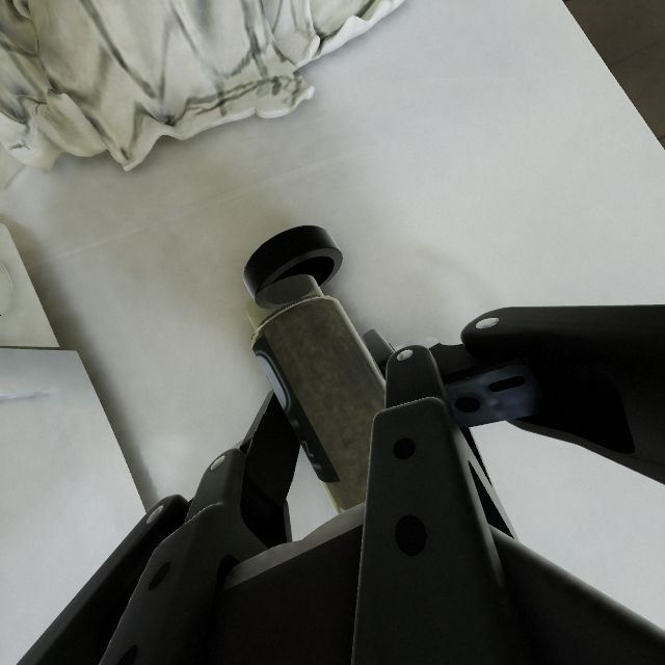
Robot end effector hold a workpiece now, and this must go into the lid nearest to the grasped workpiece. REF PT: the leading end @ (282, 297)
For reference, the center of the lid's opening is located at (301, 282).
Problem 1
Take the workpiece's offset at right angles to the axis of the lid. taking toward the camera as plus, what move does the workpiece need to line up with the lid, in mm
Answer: +2.6 mm
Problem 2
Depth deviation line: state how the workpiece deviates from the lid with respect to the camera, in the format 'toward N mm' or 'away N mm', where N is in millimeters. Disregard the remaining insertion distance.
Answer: away 2.6 mm
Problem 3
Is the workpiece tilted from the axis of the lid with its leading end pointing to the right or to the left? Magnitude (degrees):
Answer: 1° right
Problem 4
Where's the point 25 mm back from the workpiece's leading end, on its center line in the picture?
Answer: (307, 344)
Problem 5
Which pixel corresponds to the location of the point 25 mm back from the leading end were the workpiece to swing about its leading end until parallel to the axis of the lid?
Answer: (308, 343)
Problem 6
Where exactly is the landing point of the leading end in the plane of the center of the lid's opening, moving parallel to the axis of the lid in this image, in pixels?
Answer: (281, 296)
